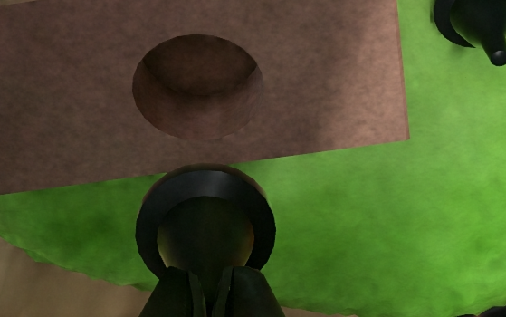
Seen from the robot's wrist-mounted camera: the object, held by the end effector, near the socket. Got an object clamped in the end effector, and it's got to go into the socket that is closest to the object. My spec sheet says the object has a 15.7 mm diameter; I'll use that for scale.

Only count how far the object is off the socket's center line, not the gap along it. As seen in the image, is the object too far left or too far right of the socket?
Too far right
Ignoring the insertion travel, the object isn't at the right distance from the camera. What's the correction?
Bring it closer to the camera.
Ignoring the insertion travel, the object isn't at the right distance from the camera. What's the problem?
It's too far from the camera.
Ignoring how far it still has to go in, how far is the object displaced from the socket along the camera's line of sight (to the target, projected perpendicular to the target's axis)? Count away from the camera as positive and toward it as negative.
+2 mm
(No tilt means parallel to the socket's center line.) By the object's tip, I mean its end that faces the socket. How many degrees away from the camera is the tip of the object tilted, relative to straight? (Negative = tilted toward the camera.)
13°
